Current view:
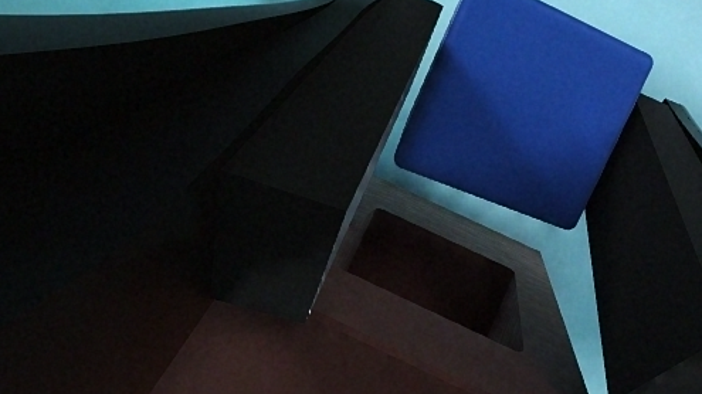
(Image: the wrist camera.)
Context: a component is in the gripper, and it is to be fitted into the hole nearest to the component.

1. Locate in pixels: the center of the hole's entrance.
[434, 263]
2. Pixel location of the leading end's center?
[477, 169]
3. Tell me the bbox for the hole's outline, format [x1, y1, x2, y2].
[309, 206, 524, 355]
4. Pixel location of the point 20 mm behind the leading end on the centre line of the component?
[517, 81]
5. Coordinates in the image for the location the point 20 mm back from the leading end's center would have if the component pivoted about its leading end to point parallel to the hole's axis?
[516, 81]
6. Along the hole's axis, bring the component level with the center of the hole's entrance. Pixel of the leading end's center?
[434, 264]
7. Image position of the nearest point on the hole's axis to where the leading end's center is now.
[477, 169]
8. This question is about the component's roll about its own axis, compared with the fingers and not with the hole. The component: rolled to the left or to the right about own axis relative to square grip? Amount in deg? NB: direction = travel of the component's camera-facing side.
0°
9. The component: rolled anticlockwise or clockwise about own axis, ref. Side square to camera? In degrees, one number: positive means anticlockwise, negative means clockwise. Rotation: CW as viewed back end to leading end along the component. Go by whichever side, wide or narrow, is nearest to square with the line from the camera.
+13
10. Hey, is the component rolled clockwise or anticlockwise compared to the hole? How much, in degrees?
13° anticlockwise
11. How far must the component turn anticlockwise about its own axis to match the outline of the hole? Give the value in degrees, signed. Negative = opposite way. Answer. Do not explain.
-13
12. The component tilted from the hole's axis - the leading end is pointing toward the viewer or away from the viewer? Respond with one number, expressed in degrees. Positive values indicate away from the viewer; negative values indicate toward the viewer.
+9
